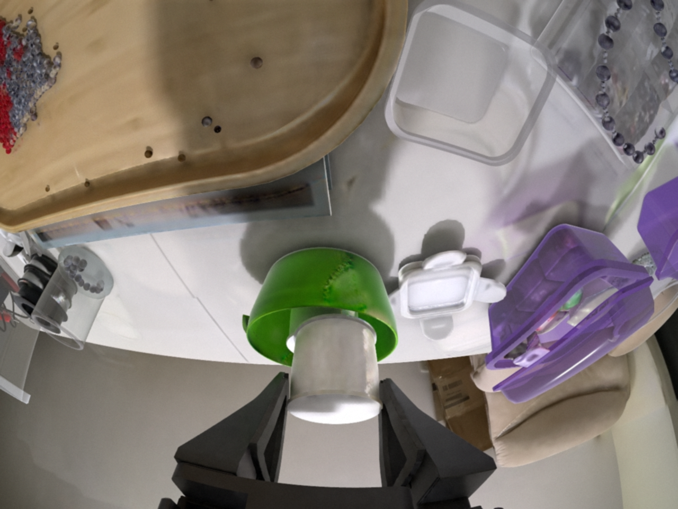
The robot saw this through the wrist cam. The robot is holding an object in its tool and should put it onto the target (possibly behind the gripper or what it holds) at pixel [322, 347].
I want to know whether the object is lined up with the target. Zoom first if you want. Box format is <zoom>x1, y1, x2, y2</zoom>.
<zoom>250, 240, 470, 460</zoom>
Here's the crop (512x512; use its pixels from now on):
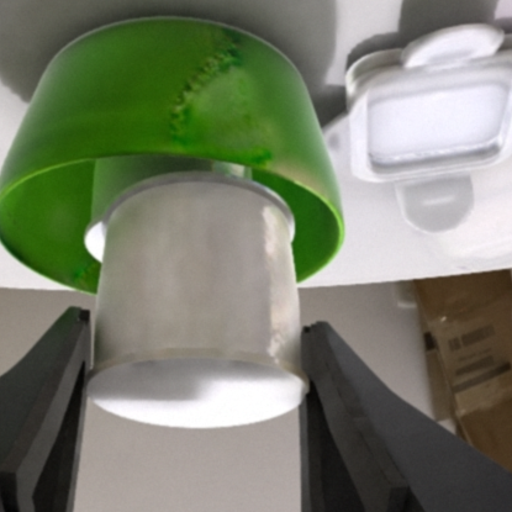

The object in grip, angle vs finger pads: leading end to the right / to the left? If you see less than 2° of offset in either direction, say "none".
none

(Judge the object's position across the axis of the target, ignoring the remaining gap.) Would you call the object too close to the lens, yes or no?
Yes

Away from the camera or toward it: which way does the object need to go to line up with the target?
away

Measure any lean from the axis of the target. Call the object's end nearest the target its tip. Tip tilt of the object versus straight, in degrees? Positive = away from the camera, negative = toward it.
+7°

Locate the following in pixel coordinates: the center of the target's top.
[169, 248]

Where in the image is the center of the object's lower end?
[198, 228]

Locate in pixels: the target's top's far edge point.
[170, 281]

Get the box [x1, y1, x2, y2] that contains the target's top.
[83, 209, 255, 281]

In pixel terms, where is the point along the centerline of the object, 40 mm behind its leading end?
[196, 375]

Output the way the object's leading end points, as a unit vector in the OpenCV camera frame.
[0.00, -0.65, 0.76]

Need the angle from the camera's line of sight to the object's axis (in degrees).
57°

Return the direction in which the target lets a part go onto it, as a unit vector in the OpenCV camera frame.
[0.01, -0.73, 0.68]

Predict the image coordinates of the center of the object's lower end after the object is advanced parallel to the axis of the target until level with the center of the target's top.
[198, 214]

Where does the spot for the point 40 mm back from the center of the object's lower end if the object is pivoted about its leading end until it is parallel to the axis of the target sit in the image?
[195, 381]
